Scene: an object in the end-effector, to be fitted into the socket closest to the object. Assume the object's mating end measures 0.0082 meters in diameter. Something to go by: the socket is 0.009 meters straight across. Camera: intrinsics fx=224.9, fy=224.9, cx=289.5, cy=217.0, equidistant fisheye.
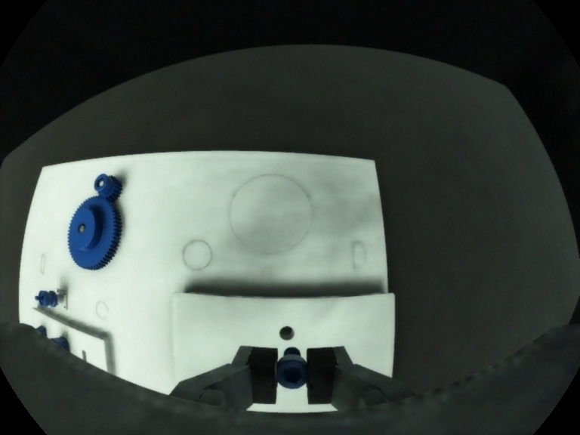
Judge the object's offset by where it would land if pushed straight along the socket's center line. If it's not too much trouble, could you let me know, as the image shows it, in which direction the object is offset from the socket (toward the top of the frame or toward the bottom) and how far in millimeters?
Toward the bottom of the frame, 4.1 mm
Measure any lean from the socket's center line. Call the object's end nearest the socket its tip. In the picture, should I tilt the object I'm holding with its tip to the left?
Yes
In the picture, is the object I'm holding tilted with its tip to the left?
No
